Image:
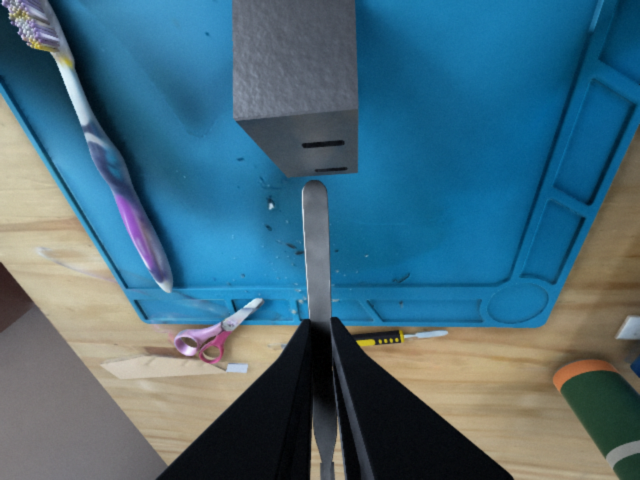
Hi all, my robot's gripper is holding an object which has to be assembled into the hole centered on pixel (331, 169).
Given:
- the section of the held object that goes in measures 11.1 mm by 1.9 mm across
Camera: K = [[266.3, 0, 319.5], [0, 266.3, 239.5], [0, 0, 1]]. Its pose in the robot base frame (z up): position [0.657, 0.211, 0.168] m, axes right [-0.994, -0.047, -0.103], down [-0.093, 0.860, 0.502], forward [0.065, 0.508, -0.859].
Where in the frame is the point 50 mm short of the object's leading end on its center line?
(319, 300)
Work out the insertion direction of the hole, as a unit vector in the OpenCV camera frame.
[-0.02, -1.00, 0.05]
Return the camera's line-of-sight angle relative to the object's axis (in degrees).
70.5 degrees
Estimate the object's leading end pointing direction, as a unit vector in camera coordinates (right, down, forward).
[-0.05, -0.99, 0.12]
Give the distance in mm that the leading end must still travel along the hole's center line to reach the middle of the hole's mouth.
2.2 mm
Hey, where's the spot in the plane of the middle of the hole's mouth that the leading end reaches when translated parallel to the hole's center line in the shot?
(313, 175)
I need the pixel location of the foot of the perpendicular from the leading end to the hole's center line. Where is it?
(331, 175)
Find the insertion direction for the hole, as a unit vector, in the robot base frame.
[0.12, -0.83, -0.54]
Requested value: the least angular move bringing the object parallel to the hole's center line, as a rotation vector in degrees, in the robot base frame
[-4, 1, -2]
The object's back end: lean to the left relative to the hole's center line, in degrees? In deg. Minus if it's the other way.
-1.4
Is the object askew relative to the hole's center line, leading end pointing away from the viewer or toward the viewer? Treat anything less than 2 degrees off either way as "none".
away
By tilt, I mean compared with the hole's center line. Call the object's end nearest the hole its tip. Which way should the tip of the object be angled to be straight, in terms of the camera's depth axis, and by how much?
Toward the camera, 3.7°
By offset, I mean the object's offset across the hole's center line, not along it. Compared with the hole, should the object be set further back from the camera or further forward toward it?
Further forward
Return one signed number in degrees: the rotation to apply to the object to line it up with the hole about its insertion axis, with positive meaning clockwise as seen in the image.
-8.6
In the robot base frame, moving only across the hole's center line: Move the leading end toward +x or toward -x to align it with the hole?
-x
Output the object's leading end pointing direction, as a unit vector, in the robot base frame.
[0.15, -0.79, -0.59]
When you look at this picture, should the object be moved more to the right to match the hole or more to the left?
right
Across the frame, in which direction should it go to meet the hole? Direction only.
right
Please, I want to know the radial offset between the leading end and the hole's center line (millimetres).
9.7 mm
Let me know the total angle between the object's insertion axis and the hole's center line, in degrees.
4.0 degrees
